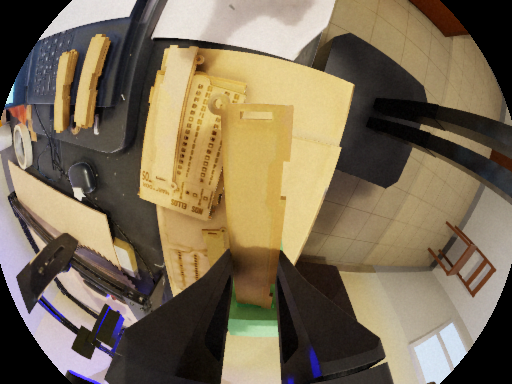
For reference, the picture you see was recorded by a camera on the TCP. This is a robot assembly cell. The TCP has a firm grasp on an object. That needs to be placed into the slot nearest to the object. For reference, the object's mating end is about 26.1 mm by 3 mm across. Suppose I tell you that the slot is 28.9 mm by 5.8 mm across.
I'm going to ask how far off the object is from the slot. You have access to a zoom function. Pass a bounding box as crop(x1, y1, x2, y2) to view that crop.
crop(170, 190, 310, 330)
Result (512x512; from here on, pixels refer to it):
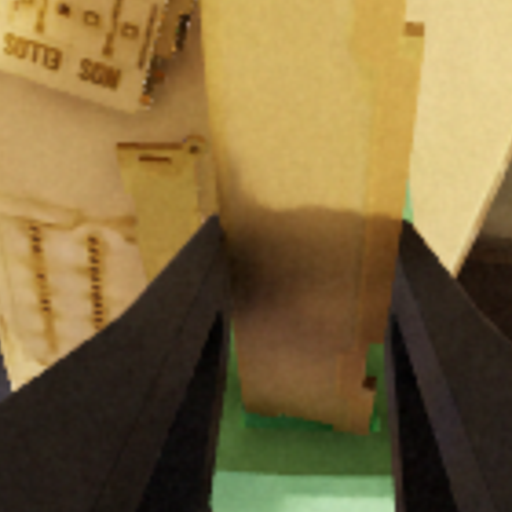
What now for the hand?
Twist the object 10.9° anticlockwise, as seen from its tail end. Then guide it straight in.
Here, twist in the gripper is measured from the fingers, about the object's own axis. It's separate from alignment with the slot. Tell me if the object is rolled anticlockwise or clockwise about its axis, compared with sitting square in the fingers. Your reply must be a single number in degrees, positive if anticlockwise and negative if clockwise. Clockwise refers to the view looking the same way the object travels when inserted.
-11.8
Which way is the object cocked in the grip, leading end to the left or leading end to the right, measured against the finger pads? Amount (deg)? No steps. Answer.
0.1° right
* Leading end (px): (306, 418)
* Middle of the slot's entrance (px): (309, 418)
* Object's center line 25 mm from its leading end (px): (306, 357)
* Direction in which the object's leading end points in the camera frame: [-0.01, 0.88, 0.47]
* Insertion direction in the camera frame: [0.00, 0.89, 0.45]
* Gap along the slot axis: 0.7 mm
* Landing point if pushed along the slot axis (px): (306, 420)
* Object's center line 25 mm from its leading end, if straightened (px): (305, 355)
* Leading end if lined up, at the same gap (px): (309, 417)
